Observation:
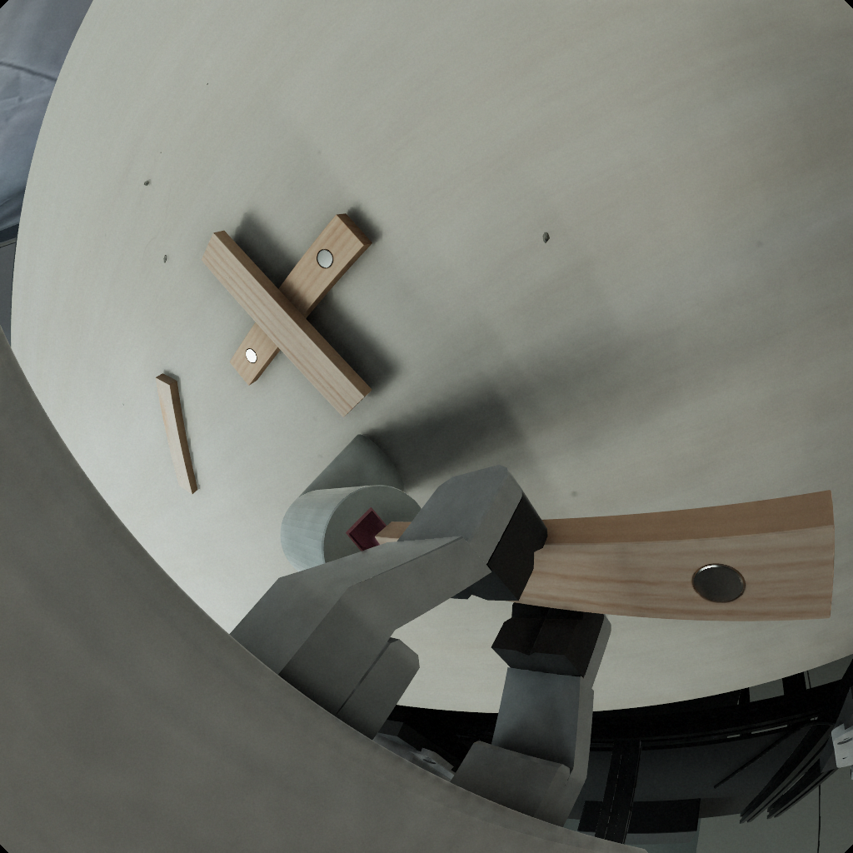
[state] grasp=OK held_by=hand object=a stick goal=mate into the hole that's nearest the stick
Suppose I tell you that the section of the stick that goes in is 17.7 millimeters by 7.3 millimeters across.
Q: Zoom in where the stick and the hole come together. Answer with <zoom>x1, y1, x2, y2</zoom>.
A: <zoom>320, 510, 440, 630</zoom>
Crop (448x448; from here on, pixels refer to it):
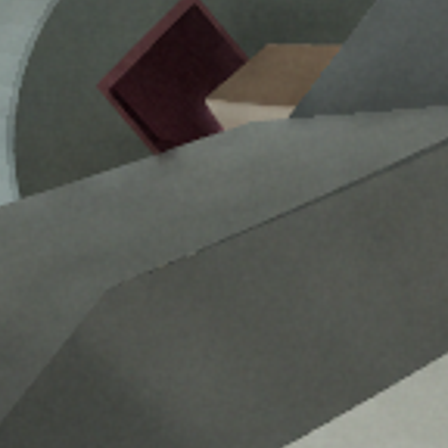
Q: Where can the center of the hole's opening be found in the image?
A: (230, 137)
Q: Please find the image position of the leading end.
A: (293, 157)
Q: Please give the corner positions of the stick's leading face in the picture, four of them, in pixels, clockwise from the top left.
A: (201, 99), (266, 43), (379, 211), (320, 268)
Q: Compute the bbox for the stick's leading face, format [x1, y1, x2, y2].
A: [201, 43, 379, 268]
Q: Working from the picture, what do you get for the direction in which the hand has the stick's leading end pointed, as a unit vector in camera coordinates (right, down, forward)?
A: [-0.58, 0.19, 0.79]
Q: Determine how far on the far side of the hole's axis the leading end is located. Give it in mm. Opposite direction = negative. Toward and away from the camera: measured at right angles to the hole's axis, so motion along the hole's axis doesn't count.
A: +1.8
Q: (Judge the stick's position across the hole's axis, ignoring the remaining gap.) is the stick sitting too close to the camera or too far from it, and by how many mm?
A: too far from the camera, 1.8 mm
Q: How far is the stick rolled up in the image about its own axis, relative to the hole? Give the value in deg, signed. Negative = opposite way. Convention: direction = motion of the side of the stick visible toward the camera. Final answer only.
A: +7
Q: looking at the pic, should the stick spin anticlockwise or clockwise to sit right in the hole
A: anticlockwise
